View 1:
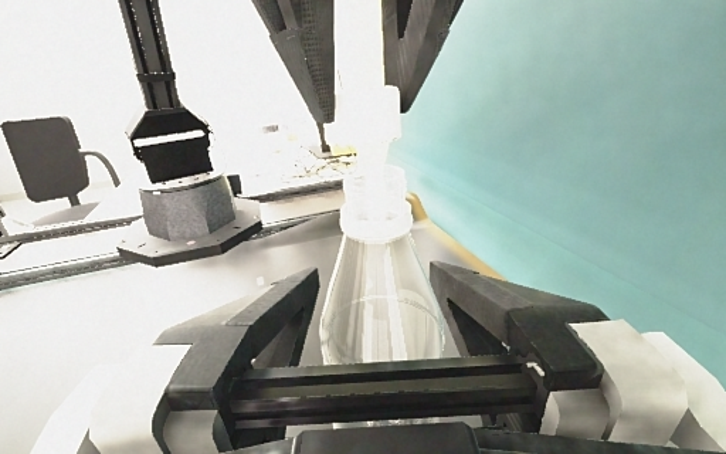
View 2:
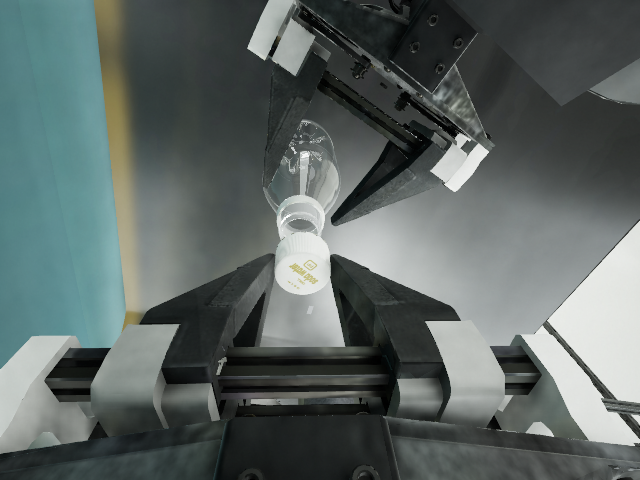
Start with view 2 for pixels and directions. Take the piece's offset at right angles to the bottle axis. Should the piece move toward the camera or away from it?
toward
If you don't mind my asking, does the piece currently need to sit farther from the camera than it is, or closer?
closer
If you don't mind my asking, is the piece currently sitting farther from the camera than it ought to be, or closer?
farther
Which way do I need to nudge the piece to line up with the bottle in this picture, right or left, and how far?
Left, 1.9 mm
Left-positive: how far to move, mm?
1.9 mm
